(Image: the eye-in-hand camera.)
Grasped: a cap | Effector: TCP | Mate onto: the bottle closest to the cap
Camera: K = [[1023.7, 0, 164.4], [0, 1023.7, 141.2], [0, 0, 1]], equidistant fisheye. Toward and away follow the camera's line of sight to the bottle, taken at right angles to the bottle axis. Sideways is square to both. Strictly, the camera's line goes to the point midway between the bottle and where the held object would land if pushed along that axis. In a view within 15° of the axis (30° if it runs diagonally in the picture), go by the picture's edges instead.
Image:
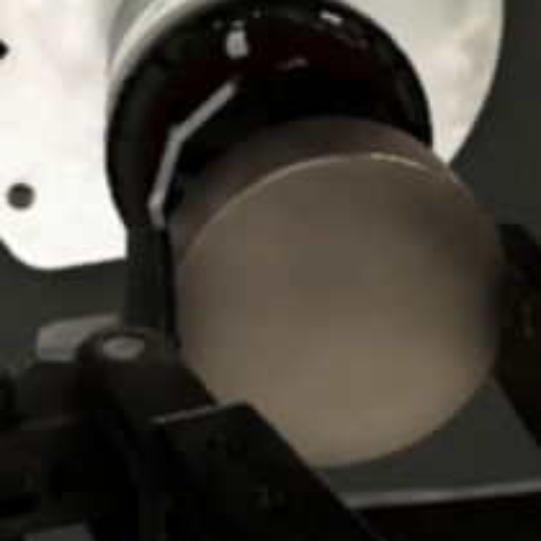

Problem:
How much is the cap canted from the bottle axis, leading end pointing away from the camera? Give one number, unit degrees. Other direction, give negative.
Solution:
-0.6
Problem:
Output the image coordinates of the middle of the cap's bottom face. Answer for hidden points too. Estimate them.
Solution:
(322, 272)
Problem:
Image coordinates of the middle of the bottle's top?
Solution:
(296, 207)
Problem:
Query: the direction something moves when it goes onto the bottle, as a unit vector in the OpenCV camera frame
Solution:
[-0.05, -0.30, 0.95]
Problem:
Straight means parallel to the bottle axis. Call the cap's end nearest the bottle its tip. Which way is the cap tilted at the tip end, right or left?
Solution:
Right
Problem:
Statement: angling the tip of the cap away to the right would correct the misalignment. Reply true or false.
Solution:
false
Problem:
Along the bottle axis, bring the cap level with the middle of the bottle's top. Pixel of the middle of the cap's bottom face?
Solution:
(319, 265)
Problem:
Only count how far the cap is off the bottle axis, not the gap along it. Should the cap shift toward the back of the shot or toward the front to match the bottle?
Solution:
Toward the front
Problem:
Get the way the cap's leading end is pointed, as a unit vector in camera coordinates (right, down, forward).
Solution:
[-0.02, -0.33, 0.94]
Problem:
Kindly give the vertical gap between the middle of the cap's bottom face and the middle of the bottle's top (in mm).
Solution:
2.9
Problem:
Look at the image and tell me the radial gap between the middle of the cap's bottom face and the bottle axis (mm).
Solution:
11.3
